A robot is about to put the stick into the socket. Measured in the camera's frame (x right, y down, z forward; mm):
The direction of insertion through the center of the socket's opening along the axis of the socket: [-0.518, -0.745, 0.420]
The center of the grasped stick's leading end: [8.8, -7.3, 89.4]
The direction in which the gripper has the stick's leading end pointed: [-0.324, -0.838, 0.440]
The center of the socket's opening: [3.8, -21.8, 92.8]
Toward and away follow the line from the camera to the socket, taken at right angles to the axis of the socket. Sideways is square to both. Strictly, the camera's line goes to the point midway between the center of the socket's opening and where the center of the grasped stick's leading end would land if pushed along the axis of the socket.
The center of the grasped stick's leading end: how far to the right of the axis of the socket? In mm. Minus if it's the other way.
-4.7
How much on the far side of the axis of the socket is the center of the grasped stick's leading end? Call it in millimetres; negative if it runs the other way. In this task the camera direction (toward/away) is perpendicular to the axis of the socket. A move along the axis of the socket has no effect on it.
2.4
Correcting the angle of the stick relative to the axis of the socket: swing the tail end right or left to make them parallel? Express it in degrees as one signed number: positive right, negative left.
12
